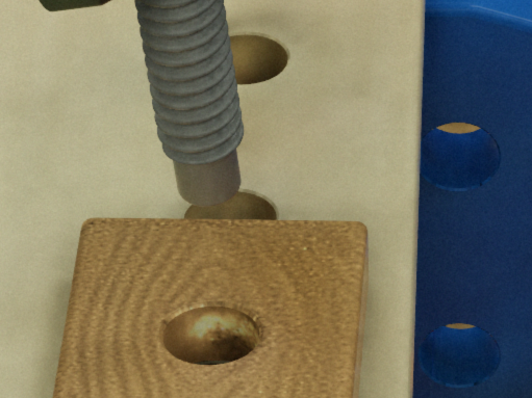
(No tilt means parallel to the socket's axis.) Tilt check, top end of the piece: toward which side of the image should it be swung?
Right
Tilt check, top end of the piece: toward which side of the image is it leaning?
Left
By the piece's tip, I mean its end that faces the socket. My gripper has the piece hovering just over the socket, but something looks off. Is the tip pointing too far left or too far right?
Too far right.
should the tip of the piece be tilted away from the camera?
no
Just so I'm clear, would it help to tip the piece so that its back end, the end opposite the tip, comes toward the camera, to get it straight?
No
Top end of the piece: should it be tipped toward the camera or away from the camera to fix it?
away
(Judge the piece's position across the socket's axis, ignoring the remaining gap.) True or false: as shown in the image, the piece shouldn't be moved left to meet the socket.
False
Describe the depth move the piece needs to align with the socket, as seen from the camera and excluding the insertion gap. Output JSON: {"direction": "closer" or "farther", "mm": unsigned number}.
{"direction": "farther", "mm": 2}
